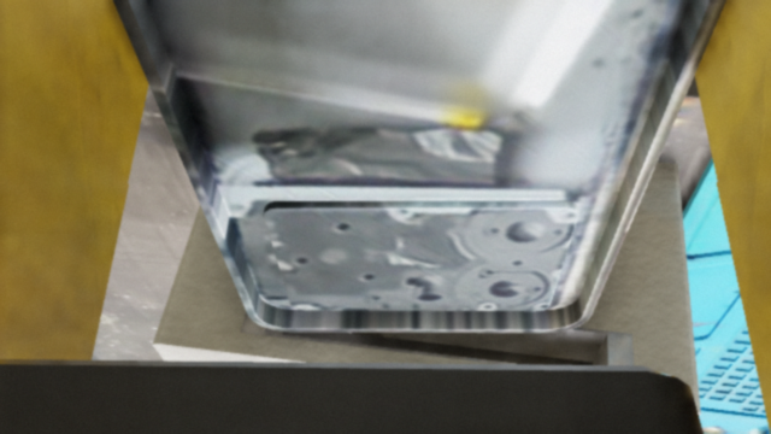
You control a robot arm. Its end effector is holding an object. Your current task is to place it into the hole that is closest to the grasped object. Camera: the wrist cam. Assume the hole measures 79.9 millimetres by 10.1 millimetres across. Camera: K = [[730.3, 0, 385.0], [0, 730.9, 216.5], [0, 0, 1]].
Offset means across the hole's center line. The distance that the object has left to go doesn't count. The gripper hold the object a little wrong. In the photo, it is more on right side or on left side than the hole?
Left side
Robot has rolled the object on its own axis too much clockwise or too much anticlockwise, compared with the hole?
anticlockwise
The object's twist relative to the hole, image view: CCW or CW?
CCW
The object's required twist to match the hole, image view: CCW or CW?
CW
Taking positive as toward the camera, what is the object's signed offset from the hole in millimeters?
-2.8 mm
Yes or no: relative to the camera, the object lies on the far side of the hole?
Yes
